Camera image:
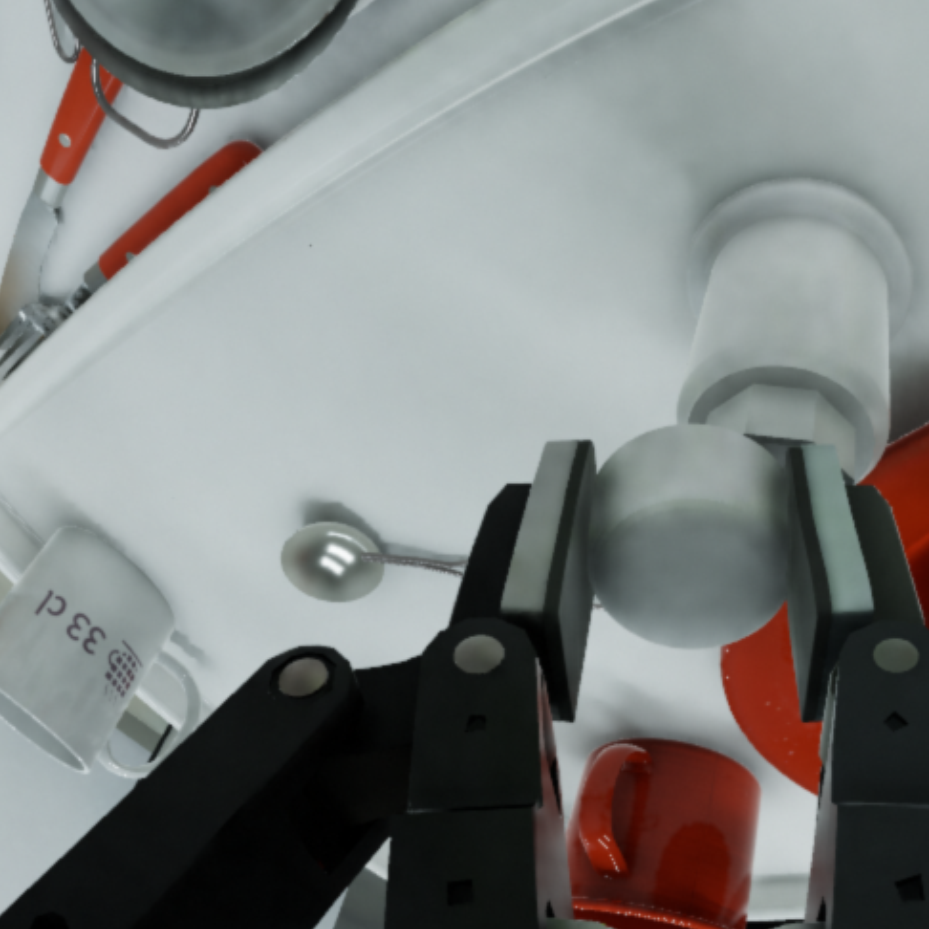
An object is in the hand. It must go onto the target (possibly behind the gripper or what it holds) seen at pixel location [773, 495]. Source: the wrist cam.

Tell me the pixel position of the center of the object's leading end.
(692, 516)
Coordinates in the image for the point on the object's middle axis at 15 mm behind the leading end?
(691, 575)
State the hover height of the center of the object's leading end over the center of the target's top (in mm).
6 mm
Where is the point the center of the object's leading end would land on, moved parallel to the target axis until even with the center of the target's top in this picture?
(698, 488)
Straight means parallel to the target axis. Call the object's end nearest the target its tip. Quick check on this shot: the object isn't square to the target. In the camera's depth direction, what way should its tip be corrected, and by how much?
Toward the camera, 14°
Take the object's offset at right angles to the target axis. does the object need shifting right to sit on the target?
yes
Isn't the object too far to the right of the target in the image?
No
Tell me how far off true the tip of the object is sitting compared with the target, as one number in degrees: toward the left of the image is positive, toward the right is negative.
8°
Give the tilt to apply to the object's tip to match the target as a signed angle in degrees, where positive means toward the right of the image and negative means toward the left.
+8°
